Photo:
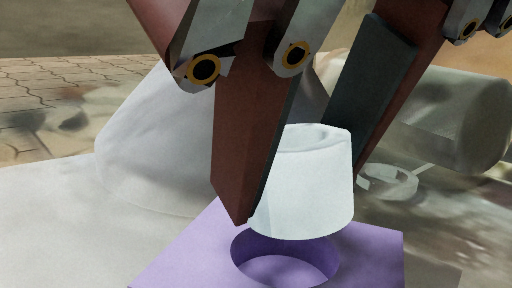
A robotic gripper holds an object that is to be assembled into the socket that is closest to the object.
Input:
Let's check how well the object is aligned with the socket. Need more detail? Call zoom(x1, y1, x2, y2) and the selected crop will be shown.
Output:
zoom(130, 18, 400, 288)
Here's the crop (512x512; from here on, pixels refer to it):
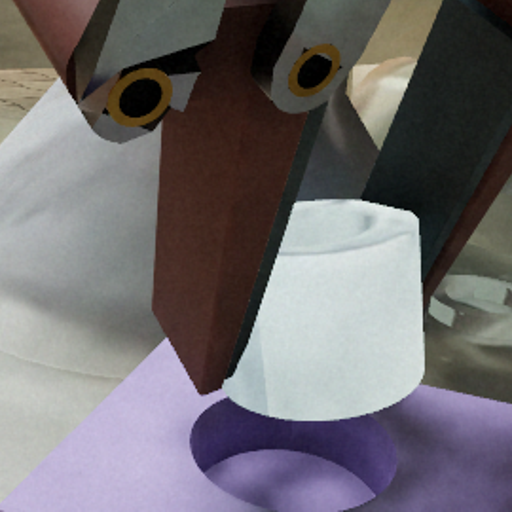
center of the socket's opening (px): [292, 442]
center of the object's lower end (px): [320, 366]
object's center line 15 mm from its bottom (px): [313, 292]
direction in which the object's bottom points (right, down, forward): [0.11, 0.95, 0.28]
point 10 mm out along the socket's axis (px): [297, 398]
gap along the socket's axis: 18 mm
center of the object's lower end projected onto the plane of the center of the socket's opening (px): [311, 446]
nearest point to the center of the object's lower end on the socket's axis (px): [300, 363]
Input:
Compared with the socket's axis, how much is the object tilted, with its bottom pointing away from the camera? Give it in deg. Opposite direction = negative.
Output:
-1
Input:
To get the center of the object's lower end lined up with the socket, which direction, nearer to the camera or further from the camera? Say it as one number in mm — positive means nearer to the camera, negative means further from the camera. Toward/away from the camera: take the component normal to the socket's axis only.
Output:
0
